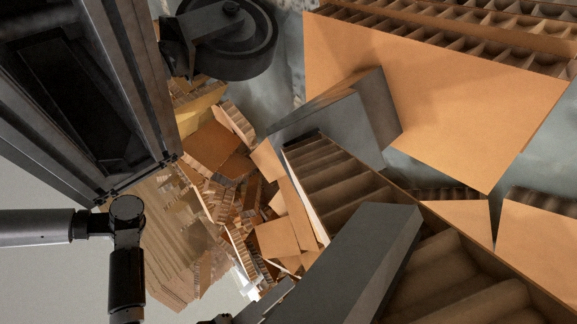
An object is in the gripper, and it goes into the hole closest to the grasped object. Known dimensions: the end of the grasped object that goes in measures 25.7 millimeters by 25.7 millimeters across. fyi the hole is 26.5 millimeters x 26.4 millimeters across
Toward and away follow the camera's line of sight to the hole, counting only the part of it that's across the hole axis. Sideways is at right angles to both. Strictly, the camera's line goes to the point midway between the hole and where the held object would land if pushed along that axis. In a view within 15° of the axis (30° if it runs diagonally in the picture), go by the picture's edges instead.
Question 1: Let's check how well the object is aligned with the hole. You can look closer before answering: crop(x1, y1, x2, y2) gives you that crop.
crop(200, 80, 370, 250)
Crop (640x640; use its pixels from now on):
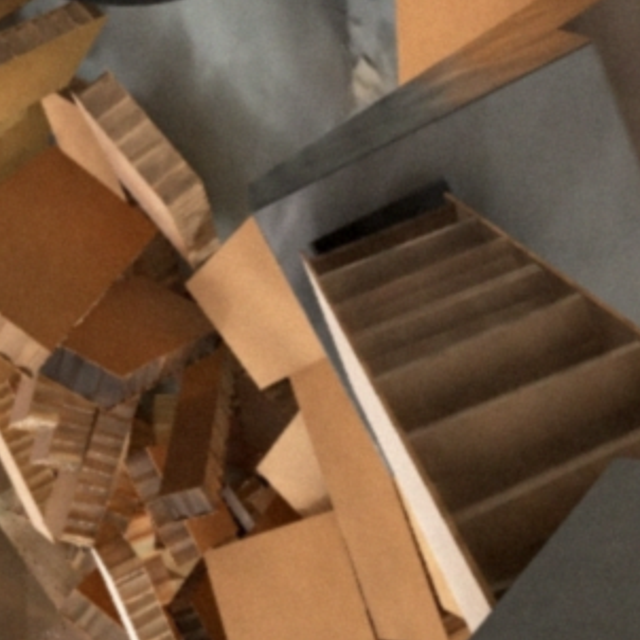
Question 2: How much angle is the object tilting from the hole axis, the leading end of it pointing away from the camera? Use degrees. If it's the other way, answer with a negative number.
1
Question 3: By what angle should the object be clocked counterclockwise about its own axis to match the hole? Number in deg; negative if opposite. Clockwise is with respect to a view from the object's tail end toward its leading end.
6
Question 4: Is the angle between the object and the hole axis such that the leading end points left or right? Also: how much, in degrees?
Left, 4°
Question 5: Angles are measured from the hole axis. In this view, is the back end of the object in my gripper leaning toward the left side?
No
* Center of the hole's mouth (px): (411, 275)
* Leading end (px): (398, 291)
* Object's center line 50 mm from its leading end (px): (487, 404)
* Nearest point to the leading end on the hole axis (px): (416, 284)
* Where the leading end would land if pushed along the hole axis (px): (393, 282)
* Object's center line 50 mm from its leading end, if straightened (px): (464, 422)
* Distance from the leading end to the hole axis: 3 mm
